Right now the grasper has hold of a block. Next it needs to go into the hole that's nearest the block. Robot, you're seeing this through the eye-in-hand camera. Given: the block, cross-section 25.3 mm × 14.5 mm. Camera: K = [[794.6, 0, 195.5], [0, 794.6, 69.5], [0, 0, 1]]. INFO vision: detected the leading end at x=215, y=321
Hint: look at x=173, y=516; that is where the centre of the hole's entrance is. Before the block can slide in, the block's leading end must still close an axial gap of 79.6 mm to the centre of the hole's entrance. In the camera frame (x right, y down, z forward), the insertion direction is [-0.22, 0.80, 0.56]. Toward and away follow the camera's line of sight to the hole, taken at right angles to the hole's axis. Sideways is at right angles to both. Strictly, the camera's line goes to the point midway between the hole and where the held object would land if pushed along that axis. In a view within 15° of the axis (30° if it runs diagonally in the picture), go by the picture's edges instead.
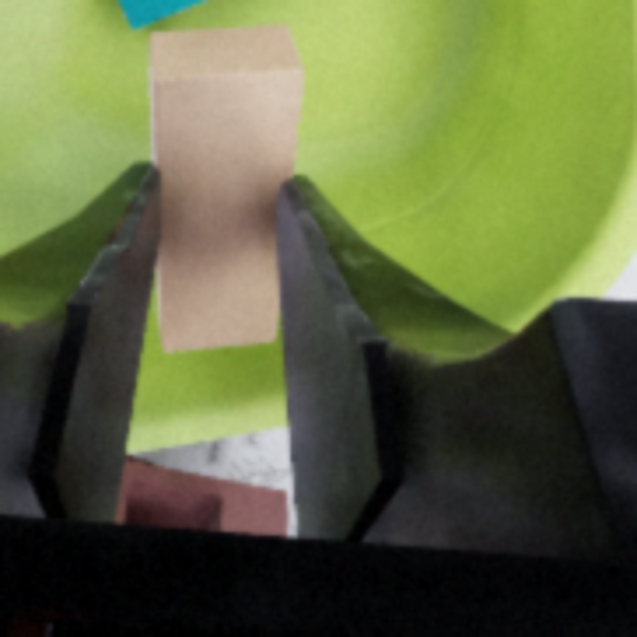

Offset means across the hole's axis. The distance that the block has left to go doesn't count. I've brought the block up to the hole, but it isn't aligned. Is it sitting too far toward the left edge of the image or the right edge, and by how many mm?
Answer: The left edge, 9 mm
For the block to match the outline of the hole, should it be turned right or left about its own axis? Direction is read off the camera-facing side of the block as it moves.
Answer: Left
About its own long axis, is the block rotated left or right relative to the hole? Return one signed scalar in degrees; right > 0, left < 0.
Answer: +11
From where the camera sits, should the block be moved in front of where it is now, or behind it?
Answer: in front
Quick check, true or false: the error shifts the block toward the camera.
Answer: False
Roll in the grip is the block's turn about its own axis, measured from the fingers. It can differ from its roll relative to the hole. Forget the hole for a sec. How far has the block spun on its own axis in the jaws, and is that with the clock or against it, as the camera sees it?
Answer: 10 degrees against the clock
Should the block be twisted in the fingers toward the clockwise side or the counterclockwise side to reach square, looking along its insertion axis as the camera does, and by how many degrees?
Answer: the clockwise side, 10 degrees
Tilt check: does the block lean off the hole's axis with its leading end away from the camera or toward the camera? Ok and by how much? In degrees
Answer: Away, 6°
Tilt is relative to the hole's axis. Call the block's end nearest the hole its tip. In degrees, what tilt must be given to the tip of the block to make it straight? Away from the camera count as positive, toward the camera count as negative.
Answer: -6°
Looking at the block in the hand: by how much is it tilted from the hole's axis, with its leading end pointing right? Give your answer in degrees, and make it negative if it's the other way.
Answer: +11
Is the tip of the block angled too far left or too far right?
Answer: Too far right
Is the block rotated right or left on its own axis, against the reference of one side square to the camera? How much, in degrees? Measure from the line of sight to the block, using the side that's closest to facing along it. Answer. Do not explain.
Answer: Right, 9°
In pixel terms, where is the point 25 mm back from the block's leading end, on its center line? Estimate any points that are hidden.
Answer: x=217, y=246
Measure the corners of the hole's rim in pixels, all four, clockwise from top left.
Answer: x=130, y=477, x=222, y=495, x=220, y=556, x=121, y=538
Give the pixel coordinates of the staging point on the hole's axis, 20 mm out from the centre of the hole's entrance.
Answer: x=189, y=479
